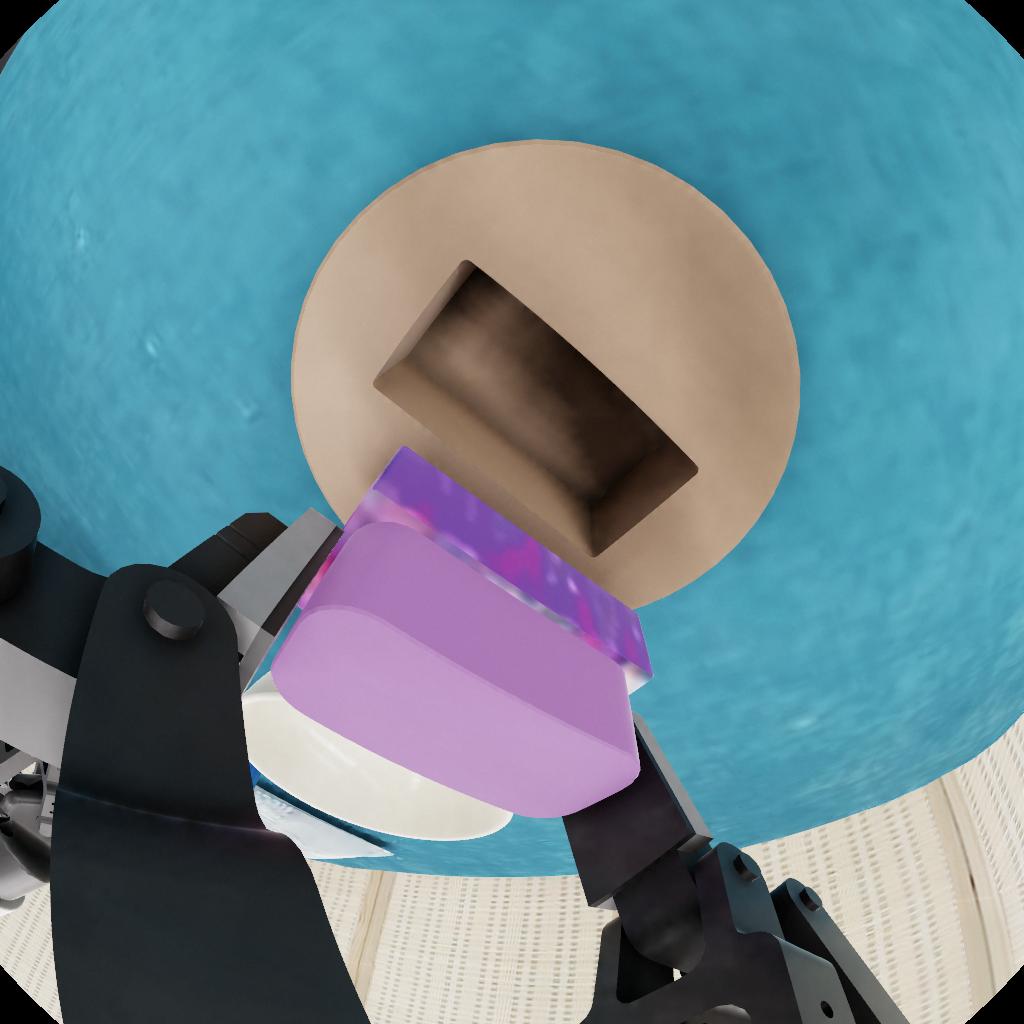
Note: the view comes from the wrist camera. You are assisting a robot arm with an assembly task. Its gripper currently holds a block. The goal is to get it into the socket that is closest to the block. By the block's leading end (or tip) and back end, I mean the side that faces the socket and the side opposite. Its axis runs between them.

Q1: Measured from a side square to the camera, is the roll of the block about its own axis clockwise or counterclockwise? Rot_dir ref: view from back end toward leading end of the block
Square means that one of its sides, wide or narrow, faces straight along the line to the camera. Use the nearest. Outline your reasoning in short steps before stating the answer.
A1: Across its leading end, its midline runs from (361,502) to (591,655)
Square to the camera, that would run from (344,562) to (627,607)
So it's rolled about 30° clockwise
Answer: Clockwise

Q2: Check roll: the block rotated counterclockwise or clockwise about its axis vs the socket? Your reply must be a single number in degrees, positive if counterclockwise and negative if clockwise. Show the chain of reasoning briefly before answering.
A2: Across its leading end, its midline runs from (361,502) to (591,655)
Matched to the socket, that would run from (363,499) to (589,656)
So it's rolled about 1° counterclockwise
Answer: 1

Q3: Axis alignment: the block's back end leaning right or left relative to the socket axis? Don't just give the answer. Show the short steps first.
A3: Leading end at (485,587)
30 mm back along its center line: (468,698)
If it were straight, that would be at (458,705)
The difference has a component of 9.1 px right
At about 6.18 px/mm, that's 9.1 / 6.18 = 1.5 mm
Its back end leans asin(1.5 / 30) = 3° that way, so its leading end points left
Answer: Right

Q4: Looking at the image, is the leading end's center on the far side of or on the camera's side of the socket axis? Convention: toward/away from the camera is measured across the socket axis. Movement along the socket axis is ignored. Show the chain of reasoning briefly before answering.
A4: Leading end at (485,587), socket at (538,423)
Gap along the axis ≈ 13.8 mm
Pushed straight in, it lands at (494,548)
Its miss has a component of 131.5 px away from the camera
Scale that way ≈ 4.05 px/mm
Offset = 131.5 / 4.05 = 32.5 mm
Answer: Far side

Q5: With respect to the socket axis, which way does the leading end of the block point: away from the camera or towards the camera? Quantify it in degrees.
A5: 5 degrees away

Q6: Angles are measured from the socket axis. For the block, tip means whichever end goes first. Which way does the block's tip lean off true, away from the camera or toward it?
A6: Away

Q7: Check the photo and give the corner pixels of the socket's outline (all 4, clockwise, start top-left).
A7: (465,257), (701,470), (593,559), (370,384)

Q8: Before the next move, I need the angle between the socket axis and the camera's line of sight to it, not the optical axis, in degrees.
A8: 21

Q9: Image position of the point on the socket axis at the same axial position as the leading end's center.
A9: (534,452)

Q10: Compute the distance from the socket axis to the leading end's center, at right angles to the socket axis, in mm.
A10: 32.6
